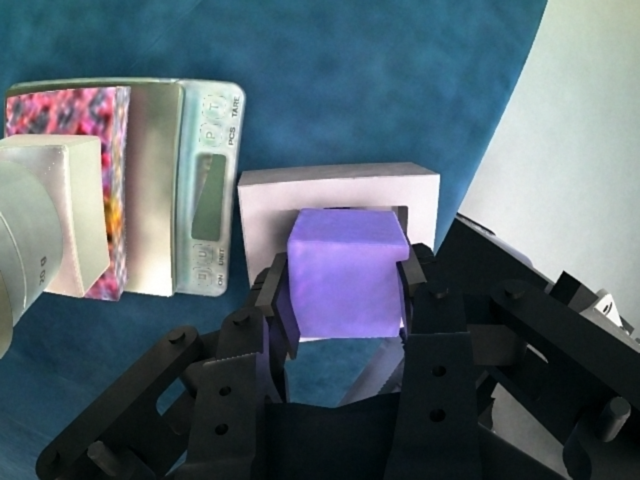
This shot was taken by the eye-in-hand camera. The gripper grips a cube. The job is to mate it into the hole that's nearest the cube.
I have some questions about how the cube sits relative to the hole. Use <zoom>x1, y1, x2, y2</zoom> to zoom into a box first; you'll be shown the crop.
<zoom>230, 150, 440, 360</zoom>
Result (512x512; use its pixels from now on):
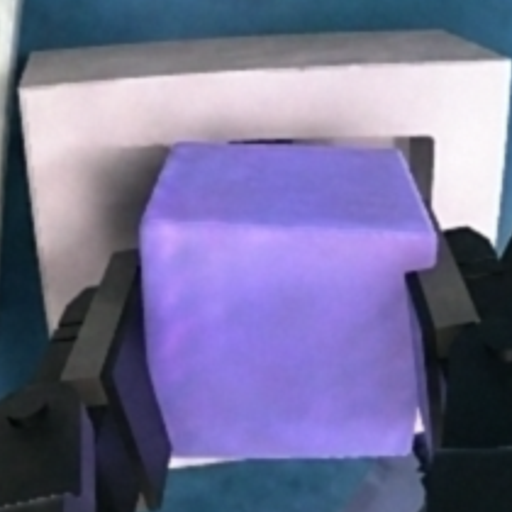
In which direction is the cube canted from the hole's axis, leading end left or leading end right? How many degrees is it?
13° right
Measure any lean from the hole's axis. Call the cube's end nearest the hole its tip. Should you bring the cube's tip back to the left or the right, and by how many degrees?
The left, 13°
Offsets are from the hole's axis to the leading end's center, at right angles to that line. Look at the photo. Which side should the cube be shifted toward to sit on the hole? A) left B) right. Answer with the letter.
B
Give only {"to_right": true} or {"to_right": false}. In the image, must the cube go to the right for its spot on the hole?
{"to_right": true}
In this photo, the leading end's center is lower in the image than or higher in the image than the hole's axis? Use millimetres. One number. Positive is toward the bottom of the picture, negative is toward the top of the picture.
-1.9
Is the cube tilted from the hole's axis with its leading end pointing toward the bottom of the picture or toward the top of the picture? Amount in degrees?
1° up
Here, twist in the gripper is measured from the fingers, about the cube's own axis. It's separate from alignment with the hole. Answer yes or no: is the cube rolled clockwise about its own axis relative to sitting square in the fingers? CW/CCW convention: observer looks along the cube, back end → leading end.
yes
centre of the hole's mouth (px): [330, 234]
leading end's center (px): [286, 241]
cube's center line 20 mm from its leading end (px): [287, 299]
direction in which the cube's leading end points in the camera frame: [0.07, -0.40, 0.92]
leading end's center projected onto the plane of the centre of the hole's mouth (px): [278, 227]
